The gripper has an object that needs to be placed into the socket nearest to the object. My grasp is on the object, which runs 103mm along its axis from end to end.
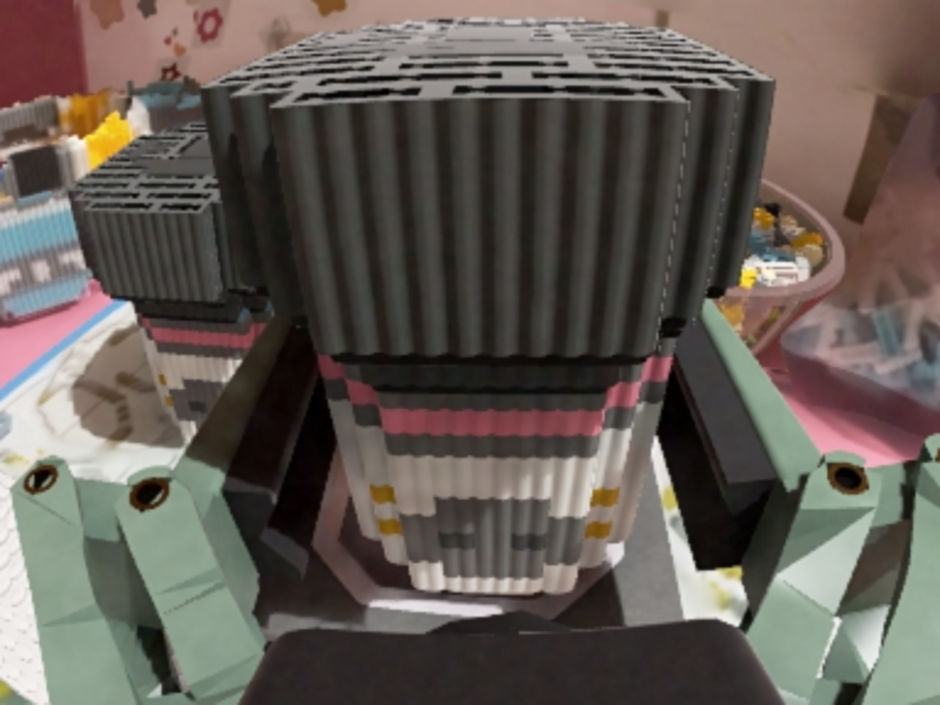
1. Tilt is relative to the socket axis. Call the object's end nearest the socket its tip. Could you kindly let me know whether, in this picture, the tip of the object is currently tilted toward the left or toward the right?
The tip is tilted toward the right.

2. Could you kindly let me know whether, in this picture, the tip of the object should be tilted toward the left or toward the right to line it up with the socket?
The tip should be tilted toward the left.

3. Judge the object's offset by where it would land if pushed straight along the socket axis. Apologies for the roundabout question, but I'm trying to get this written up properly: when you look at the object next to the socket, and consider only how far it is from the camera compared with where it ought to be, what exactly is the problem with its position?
It's too close to the camera
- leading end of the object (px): (496, 503)
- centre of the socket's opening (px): (465, 495)
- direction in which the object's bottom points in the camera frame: [0.03, 0.87, 0.49]
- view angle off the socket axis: 40 deg
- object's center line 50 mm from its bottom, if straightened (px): (521, 331)
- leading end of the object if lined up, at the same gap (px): (466, 481)
